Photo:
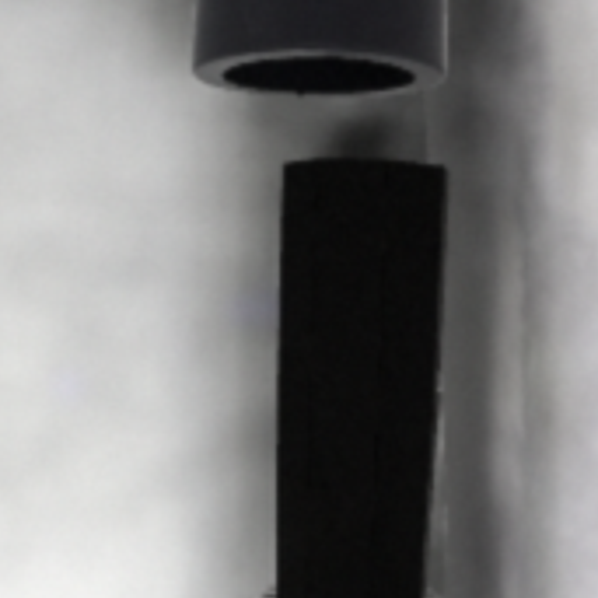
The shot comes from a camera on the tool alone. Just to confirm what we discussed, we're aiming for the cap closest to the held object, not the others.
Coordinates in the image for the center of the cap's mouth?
(319,72)

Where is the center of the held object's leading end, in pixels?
(367,166)

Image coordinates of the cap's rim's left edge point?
(222,73)

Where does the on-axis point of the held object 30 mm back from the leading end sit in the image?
(354,518)

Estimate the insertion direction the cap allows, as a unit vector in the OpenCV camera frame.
[0.02, -0.97, -0.24]

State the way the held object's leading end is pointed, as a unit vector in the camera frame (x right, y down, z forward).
[0.03, -0.97, -0.23]

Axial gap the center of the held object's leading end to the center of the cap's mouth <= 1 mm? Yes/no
No

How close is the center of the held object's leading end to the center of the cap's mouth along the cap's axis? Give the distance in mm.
7.4 mm

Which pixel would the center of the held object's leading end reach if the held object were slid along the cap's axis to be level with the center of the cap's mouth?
(369,79)

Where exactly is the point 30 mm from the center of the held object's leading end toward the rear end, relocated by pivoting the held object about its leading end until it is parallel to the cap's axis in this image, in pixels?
(359,517)
